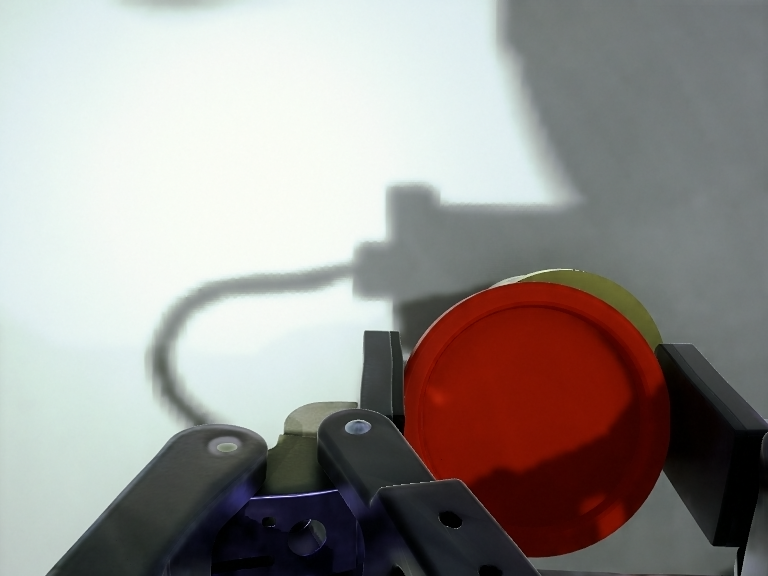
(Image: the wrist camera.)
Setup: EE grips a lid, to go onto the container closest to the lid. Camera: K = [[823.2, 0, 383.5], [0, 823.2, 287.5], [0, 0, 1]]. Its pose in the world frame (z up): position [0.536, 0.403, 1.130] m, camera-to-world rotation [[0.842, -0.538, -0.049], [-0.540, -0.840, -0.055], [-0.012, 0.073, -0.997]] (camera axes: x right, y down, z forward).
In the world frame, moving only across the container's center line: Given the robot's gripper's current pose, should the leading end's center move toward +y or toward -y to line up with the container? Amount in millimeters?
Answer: 3.5 mm -y
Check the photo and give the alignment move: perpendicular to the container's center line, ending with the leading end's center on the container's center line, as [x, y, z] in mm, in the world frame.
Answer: [12.2, -3.5, 0.0]
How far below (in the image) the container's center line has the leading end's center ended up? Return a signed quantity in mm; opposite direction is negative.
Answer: 3.7
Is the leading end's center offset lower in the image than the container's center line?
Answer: yes
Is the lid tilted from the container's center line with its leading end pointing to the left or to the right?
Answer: left
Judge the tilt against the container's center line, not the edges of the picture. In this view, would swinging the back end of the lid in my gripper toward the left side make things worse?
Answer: No
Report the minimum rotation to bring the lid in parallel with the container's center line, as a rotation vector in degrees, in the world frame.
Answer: [4, -5, 0]
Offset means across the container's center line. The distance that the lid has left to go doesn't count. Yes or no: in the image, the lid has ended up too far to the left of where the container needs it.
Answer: Yes
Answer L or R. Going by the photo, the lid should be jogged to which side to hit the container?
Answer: R
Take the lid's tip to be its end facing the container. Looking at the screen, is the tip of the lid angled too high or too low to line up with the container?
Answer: Too low
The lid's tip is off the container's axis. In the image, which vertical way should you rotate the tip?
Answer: Up
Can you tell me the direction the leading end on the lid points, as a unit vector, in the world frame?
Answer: [-0.09, -0.07, -0.99]
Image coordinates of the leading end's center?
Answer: [527, 414]
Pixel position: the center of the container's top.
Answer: [563, 372]
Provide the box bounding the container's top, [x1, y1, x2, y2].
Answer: [460, 269, 666, 473]
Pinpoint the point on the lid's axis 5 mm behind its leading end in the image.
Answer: [533, 417]
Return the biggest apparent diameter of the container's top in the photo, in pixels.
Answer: 208
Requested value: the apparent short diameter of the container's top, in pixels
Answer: 200
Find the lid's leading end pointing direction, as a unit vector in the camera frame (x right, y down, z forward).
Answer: [-0.03, 0.04, 1.00]
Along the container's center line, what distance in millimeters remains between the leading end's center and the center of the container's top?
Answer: 25.8 mm
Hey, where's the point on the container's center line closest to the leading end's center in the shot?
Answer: [591, 395]
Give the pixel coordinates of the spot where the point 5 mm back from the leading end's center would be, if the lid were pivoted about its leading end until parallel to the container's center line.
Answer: [532, 420]
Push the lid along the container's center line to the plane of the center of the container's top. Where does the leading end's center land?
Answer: [509, 388]
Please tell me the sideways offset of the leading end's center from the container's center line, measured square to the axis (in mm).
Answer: 12.6
